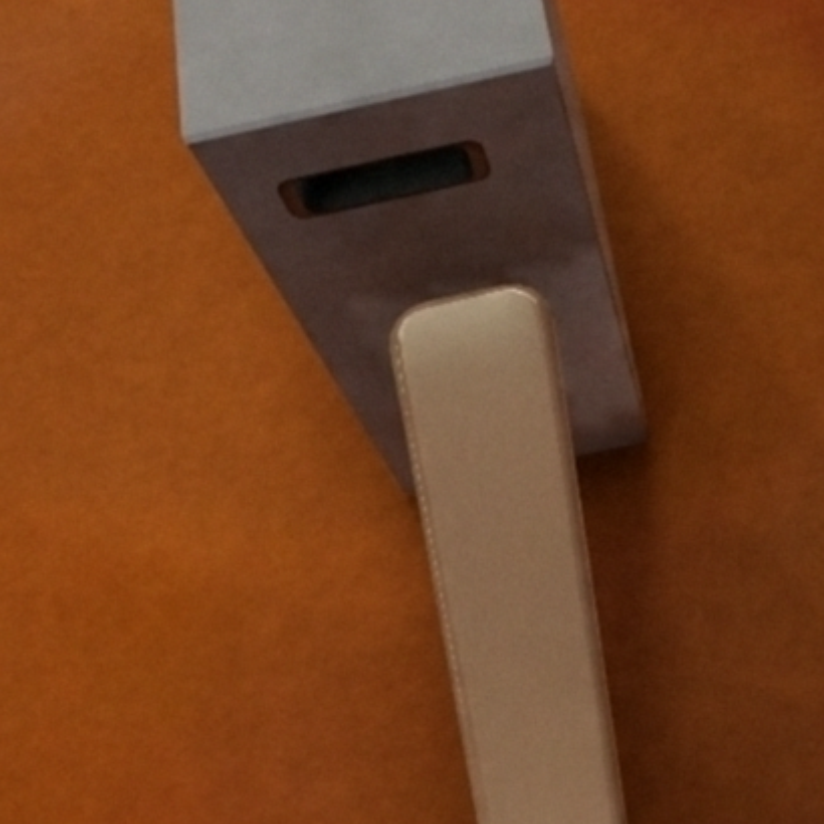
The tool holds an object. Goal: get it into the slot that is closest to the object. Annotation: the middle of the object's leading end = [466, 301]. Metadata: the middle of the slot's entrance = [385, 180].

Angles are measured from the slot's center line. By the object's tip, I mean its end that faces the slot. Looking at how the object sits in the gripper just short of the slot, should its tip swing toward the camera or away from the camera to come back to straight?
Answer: Its tip should swing 2.9° toward the camera.
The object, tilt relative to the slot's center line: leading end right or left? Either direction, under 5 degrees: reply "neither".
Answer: neither
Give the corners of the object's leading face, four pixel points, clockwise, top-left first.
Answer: [389, 305], [536, 273], [542, 296], [399, 327]
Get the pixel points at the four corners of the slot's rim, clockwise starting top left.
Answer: [290, 182], [464, 144], [477, 178], [308, 215]
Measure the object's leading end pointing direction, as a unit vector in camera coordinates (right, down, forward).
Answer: [-0.19, -0.84, 0.50]
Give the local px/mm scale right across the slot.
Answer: 13.4
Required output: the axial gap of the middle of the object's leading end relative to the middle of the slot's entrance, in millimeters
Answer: 11.4
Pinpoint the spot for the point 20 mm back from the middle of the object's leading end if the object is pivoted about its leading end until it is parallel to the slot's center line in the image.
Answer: [506, 553]
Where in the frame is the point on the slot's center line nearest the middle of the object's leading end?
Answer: [402, 308]
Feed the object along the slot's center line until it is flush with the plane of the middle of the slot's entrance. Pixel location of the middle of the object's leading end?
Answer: [447, 174]
